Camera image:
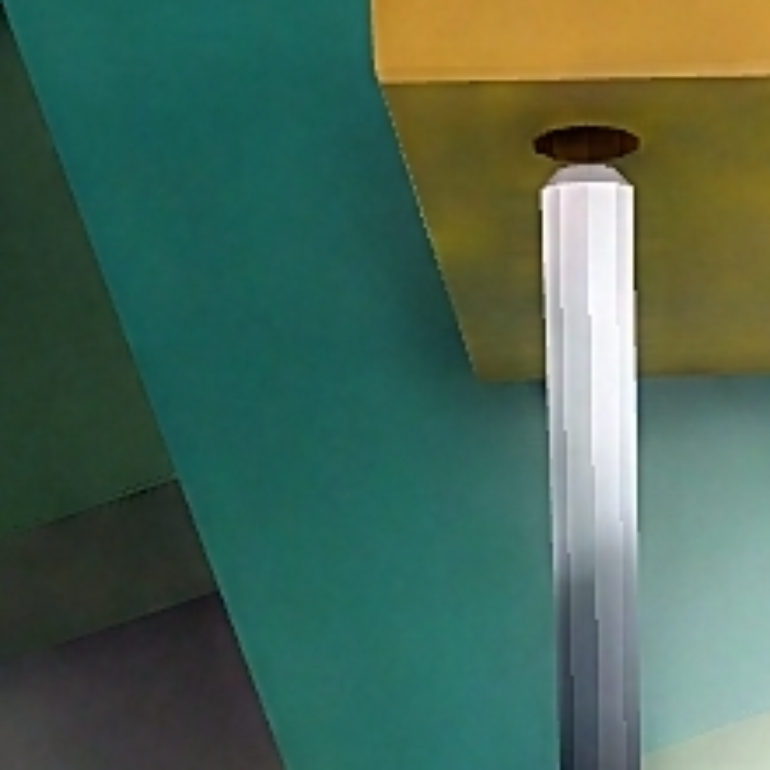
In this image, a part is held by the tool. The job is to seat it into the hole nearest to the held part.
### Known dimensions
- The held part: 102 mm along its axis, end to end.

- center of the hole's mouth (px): (586, 144)
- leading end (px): (586, 170)
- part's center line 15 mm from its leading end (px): (593, 457)
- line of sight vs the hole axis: 74°
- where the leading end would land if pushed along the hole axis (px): (585, 119)
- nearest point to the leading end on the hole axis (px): (587, 193)

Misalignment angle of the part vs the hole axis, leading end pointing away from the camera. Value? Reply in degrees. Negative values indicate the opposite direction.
-6

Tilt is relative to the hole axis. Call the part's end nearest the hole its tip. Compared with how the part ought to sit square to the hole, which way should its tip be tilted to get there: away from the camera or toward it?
Away from the camera

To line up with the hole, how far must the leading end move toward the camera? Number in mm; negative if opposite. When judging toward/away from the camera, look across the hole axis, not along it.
-4.2
